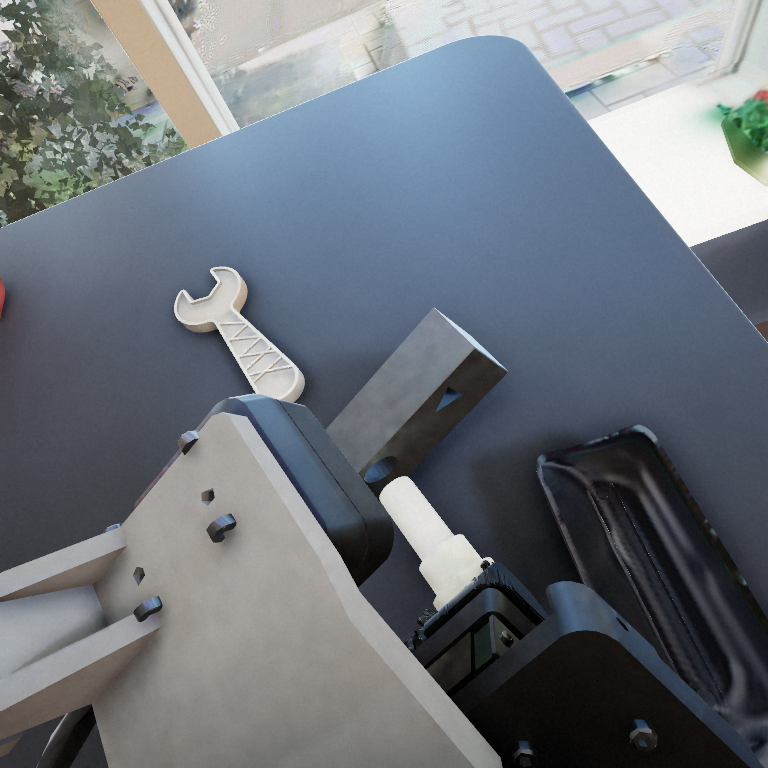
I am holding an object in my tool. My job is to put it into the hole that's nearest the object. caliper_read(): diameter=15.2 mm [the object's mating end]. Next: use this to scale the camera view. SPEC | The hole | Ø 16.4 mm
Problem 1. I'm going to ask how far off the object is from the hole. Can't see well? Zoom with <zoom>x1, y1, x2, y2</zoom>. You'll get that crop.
<zoom>280, 400, 510, 630</zoom>
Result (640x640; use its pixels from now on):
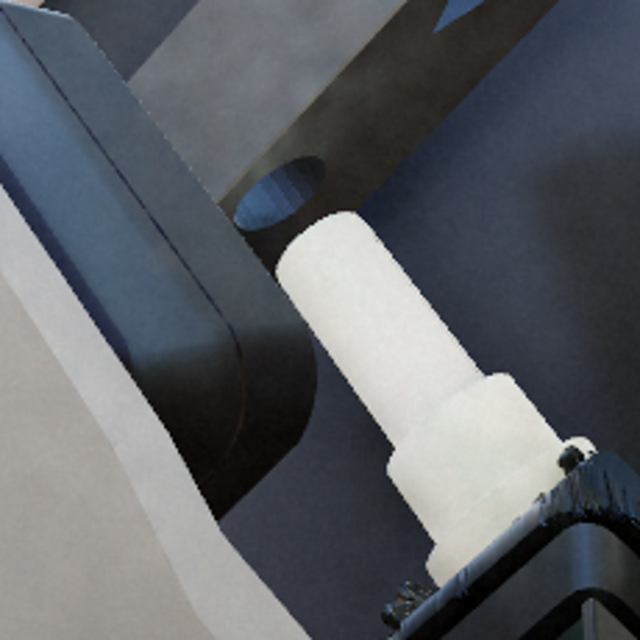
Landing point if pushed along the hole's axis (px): [278, 189]
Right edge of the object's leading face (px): [358, 212]
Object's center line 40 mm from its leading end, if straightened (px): [479, 477]
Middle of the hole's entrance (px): [281, 193]
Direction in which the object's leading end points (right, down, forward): [-0.55, -0.65, 0.53]
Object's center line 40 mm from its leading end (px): [485, 473]
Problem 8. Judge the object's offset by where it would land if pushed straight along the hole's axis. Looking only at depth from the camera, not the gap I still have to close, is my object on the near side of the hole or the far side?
It's on the near side.
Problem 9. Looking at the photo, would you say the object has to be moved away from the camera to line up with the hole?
Yes
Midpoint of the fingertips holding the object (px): [556, 558]
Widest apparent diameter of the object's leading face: 104 px
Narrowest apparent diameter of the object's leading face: 39 px
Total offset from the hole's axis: 2 mm
